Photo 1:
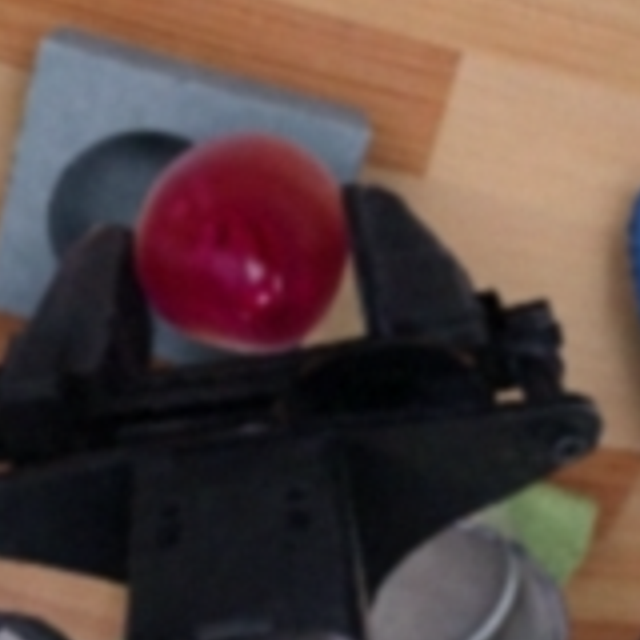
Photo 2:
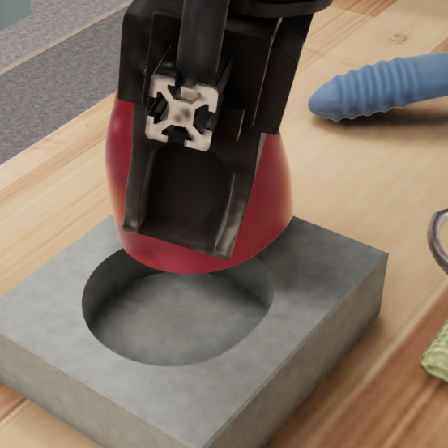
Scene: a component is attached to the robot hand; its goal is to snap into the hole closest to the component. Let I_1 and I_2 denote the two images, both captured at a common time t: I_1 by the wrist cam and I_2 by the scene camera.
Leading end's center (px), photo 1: [245, 231]
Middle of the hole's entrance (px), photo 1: [146, 227]
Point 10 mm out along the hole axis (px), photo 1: [139, 244]
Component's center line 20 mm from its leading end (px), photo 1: [242, 259]
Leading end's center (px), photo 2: [204, 218]
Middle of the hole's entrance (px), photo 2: [177, 294]
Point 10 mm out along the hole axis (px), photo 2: [174, 259]
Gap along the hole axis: 6 mm
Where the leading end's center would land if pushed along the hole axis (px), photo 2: [205, 237]
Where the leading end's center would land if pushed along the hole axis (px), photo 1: [246, 222]
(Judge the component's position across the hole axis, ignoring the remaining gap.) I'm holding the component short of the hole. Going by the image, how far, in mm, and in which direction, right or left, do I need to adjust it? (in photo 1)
20 mm, left
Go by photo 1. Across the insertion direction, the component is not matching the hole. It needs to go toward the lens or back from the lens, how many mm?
Back from the lens, 7 mm.
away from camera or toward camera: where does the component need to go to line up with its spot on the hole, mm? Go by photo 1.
away from camera, 7 mm
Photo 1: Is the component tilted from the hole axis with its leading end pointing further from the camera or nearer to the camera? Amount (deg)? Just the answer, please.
6° further
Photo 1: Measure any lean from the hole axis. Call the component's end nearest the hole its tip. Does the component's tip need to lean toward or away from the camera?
It needs to lean toward the camera.
